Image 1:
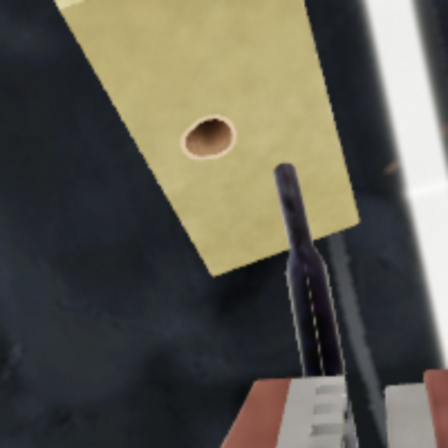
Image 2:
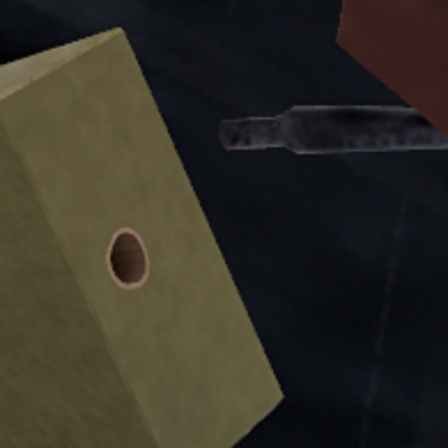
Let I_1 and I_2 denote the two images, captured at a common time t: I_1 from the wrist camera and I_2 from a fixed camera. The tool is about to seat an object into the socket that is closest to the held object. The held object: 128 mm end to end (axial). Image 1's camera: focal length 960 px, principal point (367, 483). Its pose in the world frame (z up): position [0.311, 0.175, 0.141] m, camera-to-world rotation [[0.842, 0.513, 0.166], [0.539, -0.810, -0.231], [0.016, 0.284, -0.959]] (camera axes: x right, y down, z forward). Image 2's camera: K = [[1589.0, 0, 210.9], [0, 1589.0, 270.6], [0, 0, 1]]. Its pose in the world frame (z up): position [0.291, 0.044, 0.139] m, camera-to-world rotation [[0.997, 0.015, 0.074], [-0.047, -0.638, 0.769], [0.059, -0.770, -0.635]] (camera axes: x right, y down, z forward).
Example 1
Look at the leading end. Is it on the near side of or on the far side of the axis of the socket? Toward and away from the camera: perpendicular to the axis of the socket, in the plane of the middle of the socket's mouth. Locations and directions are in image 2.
Far side

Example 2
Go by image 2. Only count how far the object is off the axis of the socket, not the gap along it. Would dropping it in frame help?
Yes

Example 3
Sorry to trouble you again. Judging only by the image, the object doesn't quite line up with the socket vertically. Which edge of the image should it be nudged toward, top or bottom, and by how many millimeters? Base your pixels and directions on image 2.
Bottom, 10 mm

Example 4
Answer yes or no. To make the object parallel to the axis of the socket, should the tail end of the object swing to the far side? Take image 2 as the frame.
Yes

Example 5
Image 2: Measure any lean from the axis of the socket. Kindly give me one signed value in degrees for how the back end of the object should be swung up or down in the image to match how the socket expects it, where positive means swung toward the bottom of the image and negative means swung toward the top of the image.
-7.3°
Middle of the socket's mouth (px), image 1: (209, 138)
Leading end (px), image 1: (283, 169)
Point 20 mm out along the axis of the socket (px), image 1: (261, 297)
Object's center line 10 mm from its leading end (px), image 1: (306, 268)
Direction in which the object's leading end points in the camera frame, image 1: [-0.22, -0.95, 0.22]
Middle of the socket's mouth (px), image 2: (128, 258)
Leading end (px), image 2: (224, 134)
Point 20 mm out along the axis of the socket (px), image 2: (271, 232)
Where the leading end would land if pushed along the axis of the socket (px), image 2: (130, 157)
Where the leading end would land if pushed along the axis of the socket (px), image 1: (244, 56)

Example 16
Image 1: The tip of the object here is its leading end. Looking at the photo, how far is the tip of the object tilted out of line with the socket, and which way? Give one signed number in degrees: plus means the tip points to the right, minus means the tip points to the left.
6.0°

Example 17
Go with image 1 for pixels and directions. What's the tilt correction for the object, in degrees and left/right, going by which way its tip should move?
6.0° left
